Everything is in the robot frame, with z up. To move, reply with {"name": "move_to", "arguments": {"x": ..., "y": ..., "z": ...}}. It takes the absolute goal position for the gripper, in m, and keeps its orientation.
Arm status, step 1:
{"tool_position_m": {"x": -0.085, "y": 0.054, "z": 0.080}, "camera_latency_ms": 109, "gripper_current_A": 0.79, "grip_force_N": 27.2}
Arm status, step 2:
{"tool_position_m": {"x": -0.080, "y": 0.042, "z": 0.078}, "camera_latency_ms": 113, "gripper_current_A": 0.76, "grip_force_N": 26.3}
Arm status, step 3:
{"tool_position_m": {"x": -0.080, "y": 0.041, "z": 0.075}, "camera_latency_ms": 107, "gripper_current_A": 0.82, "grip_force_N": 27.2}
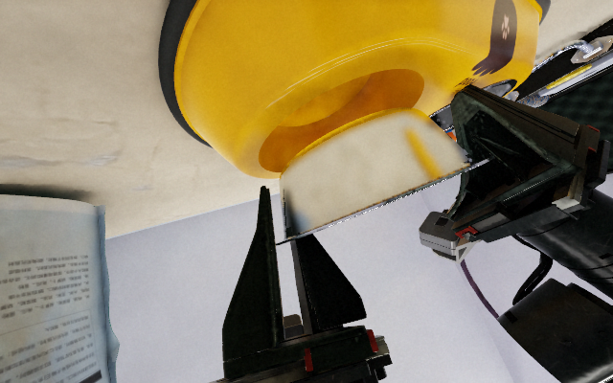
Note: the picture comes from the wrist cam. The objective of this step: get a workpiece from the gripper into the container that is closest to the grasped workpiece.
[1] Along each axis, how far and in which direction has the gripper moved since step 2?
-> {"x": 0.000, "y": -0.001, "z": -0.003}
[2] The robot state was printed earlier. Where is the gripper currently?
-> {"x": -0.080, "y": 0.041, "z": 0.075}
